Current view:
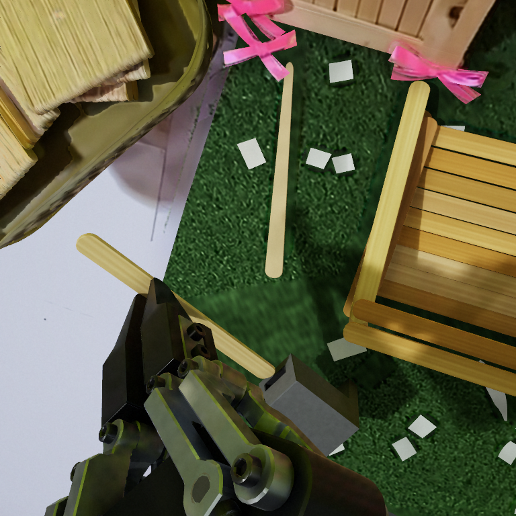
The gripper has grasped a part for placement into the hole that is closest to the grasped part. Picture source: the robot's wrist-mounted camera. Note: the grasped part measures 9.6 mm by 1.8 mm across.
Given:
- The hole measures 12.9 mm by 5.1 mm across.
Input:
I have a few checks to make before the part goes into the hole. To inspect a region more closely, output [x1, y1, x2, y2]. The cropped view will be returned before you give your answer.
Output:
[210, 330, 310, 430]
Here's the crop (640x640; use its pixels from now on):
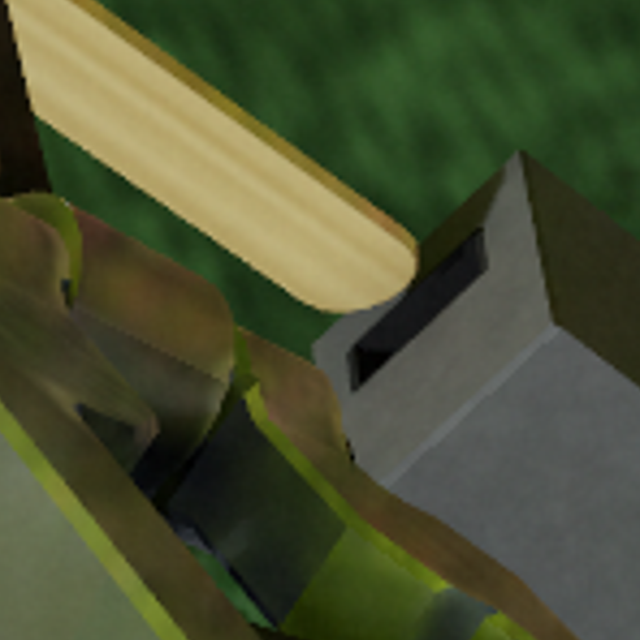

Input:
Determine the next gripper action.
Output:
Swing the part's rear end 16° to the far side, pivoting on its leading end. Turn it 12° counterclockwise, as seen from its rear end. Then slide it straight in.

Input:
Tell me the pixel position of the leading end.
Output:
(389, 290)

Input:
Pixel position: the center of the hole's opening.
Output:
(416, 310)

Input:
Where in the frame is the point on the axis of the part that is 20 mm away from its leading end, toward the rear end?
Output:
(212, 163)

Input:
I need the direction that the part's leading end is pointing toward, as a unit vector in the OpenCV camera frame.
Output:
[0.63, 0.57, 0.53]

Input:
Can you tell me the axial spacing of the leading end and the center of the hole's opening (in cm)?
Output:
0.25

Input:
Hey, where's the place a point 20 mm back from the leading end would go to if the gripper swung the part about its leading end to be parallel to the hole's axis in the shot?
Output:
(184, 136)

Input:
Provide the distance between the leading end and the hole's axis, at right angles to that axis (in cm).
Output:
0.03
